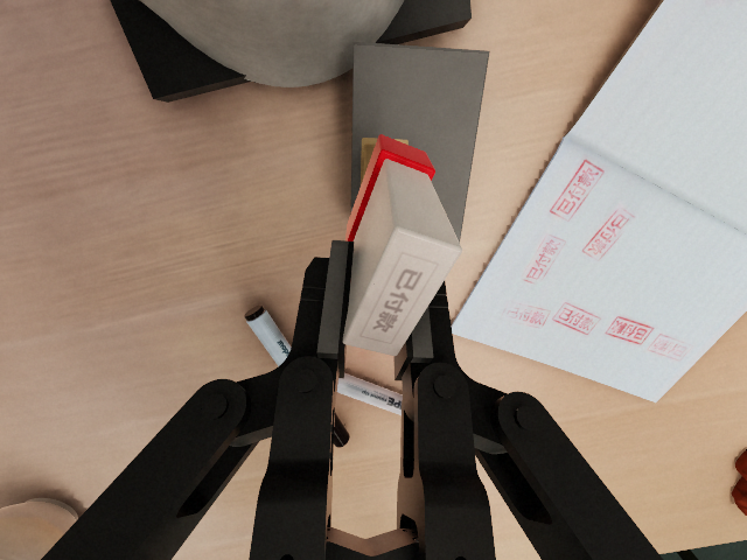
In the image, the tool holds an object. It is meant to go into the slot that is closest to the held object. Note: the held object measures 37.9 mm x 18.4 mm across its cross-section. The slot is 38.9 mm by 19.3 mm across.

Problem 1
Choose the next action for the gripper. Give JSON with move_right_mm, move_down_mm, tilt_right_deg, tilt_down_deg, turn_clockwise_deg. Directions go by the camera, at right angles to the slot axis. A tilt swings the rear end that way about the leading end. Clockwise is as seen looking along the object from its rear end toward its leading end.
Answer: {"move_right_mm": 2.1, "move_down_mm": 2.8, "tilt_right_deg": 2, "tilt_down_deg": -14, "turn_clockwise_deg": -17}
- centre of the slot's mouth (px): (382, 187)
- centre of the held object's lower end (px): (383, 191)
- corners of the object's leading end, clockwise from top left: (379, 133), (426, 152), (387, 238), (346, 225)
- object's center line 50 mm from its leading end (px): (391, 262)
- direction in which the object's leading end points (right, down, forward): [-0.01, -0.60, 0.80]
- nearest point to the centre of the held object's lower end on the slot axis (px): (389, 198)
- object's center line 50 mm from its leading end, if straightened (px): (399, 218)
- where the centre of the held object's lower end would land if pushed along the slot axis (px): (378, 181)
